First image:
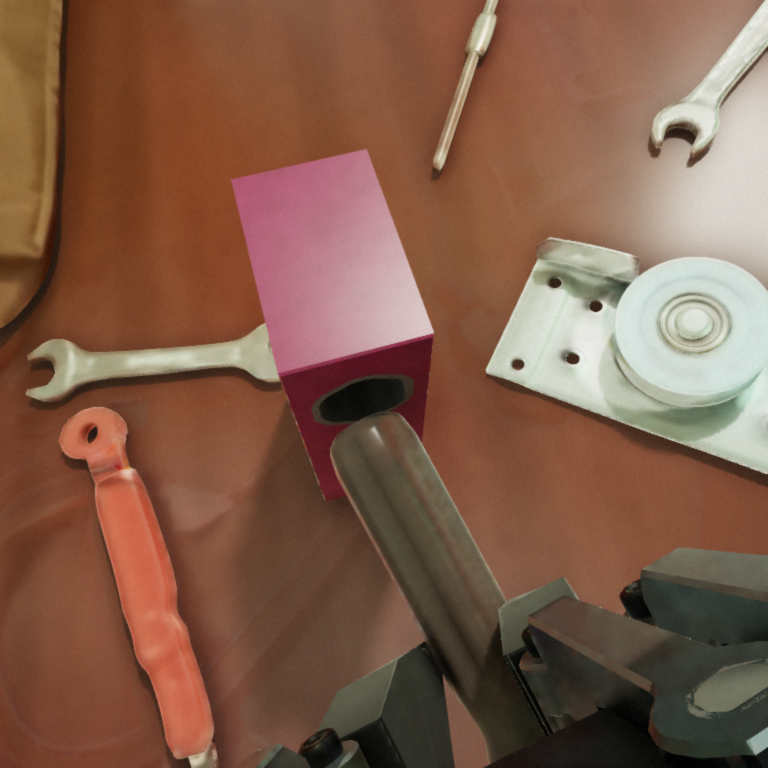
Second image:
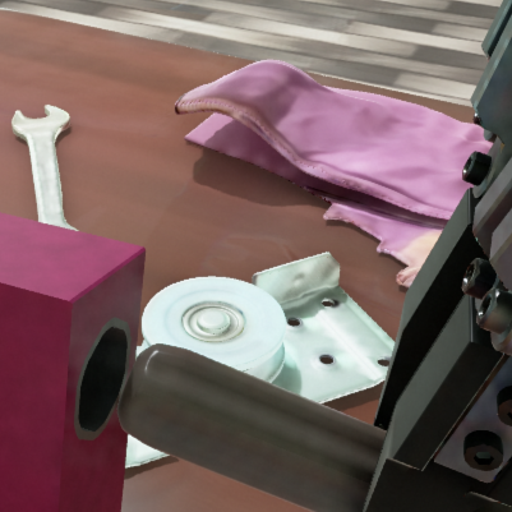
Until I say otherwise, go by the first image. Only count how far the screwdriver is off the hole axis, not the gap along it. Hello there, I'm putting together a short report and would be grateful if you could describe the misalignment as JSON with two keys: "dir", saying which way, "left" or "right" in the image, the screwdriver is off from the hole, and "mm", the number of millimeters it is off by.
{"dir": "left", "mm": 3}
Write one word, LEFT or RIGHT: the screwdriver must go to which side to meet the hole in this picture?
RIGHT
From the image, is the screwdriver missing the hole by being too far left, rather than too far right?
Yes
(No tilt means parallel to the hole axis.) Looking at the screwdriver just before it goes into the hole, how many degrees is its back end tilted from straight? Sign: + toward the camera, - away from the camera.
-15°
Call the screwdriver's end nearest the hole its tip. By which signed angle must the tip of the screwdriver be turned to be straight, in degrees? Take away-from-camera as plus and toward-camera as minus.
+15°
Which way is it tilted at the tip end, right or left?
left
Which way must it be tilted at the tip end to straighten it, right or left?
right
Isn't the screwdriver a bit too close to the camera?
Yes
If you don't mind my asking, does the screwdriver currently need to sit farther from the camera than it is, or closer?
farther
